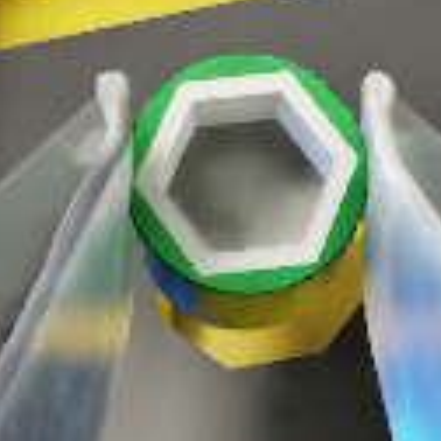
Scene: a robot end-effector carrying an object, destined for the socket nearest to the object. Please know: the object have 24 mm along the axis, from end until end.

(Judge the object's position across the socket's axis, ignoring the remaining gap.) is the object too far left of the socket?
yes

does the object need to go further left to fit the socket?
no

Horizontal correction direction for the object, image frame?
right

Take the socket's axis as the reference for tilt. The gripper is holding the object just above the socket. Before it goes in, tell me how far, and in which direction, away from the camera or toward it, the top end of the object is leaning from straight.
22 degrees, toward the camera

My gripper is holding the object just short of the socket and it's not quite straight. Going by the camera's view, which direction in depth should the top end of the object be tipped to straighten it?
Away from the camera

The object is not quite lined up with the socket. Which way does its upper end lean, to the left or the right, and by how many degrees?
To the right, 5°
